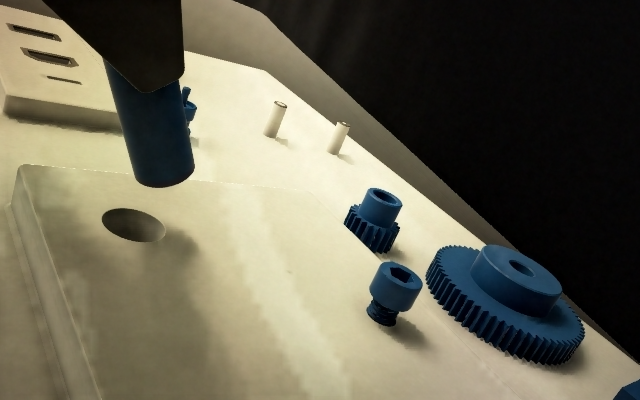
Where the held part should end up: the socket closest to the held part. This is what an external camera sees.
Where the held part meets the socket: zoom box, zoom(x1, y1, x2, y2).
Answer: zoom(20, 70, 220, 270)
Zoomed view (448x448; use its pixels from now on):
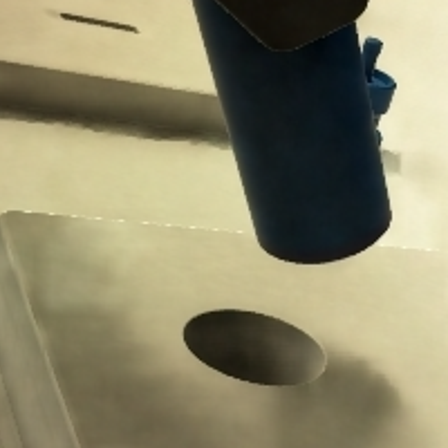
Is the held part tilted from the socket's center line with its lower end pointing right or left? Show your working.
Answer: Lower end at (325, 226)
20 mm back along its center line: (291, 80)
If it were straight, that would be at (372, 74)
The difference has a component of 75.5 px left
At about 9.23 px/mm, that's 75.5 / 9.23 = 8.2 mm
Its upper end leans asin(8.2 / 20) = 24° that way, so its lower end points right
Final answer: right
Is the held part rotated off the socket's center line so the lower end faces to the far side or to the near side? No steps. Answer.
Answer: far side
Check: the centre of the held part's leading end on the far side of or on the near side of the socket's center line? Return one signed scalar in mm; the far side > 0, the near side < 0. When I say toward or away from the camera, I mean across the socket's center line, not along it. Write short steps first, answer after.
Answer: Lower end at (325, 226), socket at (256, 345)
Gap along the axis ≈ 15.8 mm
Pushed straight in, it lands at (290, 337)
Its miss has a component of 17.5 px to the far side
Scale that way ≈ 3.96 px/mm
Offset = 17.5 / 3.96 = 4.4 mm
Final answer: +4.4
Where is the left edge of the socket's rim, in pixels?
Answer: (185, 326)
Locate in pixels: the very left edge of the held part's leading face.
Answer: (258, 228)
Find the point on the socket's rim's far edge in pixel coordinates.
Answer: (266, 314)
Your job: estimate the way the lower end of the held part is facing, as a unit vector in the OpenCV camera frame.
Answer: [0.02, 0.78, 0.63]
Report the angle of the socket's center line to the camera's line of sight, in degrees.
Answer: 61 degrees
